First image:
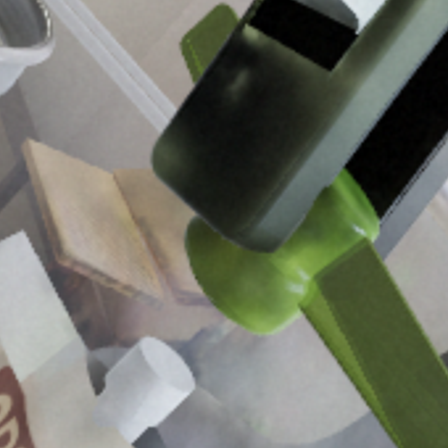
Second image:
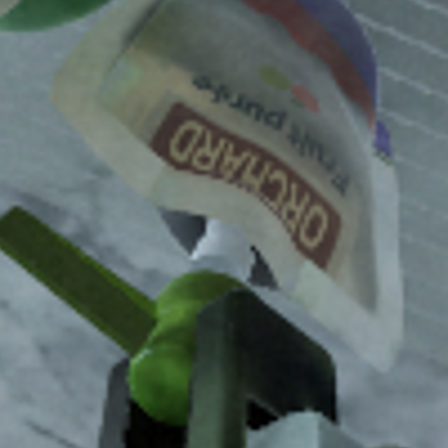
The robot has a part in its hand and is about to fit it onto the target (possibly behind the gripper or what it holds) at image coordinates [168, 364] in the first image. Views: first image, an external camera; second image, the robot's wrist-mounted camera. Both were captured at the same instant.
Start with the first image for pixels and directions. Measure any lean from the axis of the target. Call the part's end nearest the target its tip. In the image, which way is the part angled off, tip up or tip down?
Tip up
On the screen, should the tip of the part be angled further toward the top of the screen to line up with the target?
No
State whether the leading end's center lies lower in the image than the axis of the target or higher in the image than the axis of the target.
higher
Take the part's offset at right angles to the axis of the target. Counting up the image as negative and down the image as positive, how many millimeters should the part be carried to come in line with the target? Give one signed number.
+2 mm
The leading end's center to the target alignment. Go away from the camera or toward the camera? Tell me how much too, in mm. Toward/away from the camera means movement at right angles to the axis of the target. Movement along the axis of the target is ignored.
away, 3 mm
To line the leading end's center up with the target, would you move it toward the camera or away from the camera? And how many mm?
away, 3 mm
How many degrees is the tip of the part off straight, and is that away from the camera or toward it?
5°, away from the camera
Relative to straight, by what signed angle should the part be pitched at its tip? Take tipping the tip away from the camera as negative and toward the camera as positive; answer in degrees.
+5°
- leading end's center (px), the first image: (222, 284)
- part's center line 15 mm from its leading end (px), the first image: (313, 215)
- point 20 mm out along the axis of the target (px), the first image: (271, 263)
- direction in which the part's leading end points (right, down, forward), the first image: [-0.74, 0.55, 0.39]
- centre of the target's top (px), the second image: (216, 279)
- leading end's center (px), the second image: (217, 318)
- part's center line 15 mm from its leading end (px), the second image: (185, 368)
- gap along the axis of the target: 14 mm
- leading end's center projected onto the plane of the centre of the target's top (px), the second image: (233, 267)
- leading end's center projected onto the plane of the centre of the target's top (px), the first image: (148, 357)
